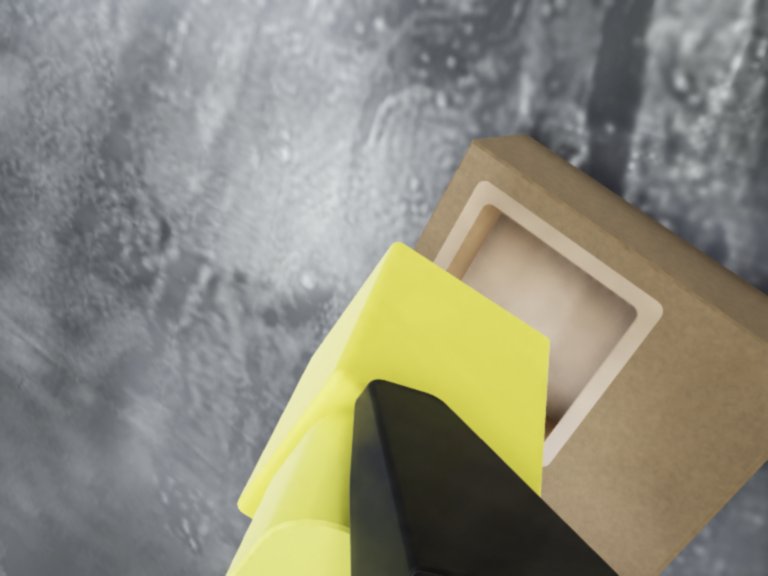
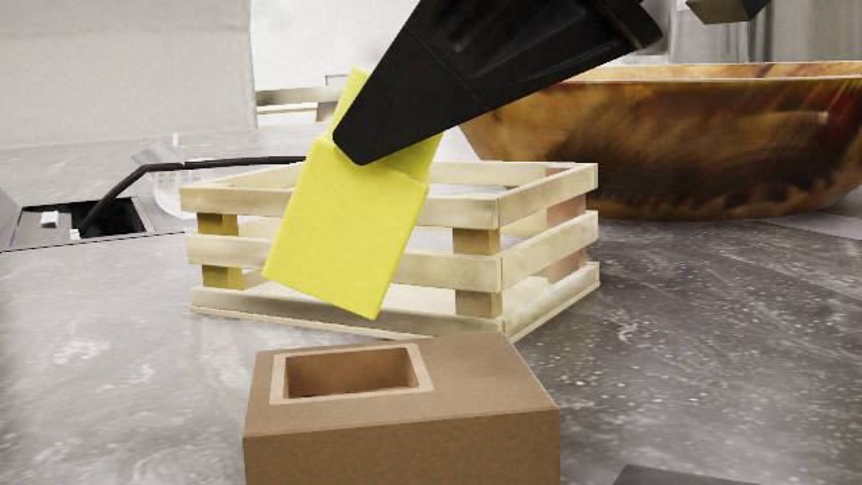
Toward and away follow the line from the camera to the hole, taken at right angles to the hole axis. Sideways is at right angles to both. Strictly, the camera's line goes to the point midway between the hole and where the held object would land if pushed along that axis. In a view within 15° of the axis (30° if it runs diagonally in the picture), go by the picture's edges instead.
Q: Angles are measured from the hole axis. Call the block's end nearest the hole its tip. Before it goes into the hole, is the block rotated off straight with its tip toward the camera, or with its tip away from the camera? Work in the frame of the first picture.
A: It's rotated with its tip away from the camera.
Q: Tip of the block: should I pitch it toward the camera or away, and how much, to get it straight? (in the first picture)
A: Toward, 7°
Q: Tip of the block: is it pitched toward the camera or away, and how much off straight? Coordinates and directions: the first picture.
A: Away, 7°
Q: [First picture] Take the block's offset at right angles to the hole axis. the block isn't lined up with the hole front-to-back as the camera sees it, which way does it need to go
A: forward, toward the camera
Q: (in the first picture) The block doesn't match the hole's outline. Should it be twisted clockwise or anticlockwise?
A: anticlockwise
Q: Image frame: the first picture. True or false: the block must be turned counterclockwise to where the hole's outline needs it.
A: True
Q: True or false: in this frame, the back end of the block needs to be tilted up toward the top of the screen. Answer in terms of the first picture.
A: True
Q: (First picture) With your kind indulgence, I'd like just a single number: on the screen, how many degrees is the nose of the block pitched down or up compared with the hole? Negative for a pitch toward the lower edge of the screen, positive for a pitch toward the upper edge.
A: +24°
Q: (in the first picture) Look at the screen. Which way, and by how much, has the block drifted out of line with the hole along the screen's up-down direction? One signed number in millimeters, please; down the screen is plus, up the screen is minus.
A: -3.9 mm
